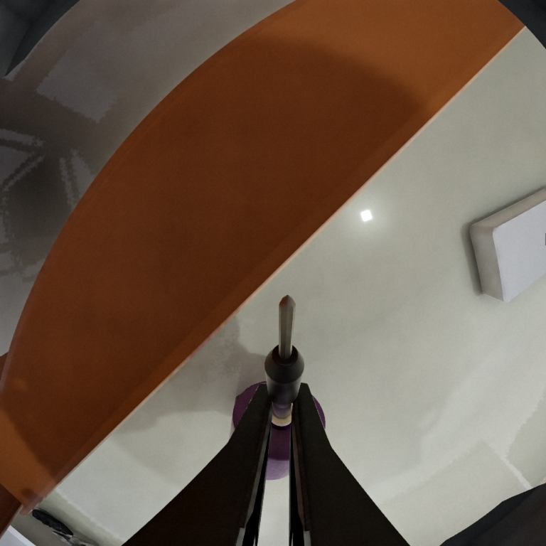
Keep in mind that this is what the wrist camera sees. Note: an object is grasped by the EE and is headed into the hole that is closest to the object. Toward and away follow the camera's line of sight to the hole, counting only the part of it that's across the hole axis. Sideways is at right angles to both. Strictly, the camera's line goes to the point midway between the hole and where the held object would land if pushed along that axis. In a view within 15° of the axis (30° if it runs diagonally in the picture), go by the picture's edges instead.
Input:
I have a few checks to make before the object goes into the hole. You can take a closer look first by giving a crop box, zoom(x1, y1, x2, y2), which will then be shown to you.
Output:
zoom(240, 330, 350, 440)
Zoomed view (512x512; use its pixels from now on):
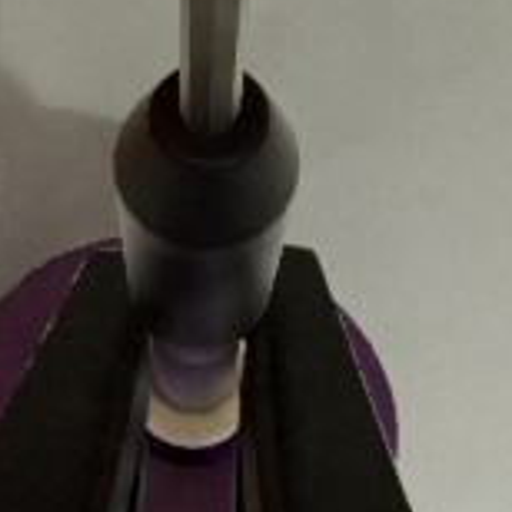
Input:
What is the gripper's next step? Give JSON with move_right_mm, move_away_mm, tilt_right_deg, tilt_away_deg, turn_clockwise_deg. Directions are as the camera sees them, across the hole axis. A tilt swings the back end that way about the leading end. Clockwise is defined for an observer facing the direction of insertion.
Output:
{"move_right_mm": 0.1, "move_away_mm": 0.1, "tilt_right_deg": 3, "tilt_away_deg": 23, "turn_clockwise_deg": 0}
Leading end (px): (193, 393)
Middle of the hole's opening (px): (188, 404)
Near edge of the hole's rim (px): (161, 460)
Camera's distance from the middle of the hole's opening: 14.6 cm
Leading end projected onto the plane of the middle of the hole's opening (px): (187, 405)
